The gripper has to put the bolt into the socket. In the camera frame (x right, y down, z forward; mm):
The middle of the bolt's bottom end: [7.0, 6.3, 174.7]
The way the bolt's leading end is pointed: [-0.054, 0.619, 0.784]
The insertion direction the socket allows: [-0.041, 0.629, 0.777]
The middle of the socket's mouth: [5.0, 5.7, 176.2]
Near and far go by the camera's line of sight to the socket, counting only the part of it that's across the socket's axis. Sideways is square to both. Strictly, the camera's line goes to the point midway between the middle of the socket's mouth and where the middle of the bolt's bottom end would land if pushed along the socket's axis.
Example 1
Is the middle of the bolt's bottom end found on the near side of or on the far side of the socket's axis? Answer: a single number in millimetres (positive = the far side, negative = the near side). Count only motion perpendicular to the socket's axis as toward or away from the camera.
-1.2

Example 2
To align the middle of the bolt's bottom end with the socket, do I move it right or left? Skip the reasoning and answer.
Left

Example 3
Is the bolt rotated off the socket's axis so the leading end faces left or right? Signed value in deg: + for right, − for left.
-1

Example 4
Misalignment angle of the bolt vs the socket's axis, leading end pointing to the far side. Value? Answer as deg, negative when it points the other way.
+1
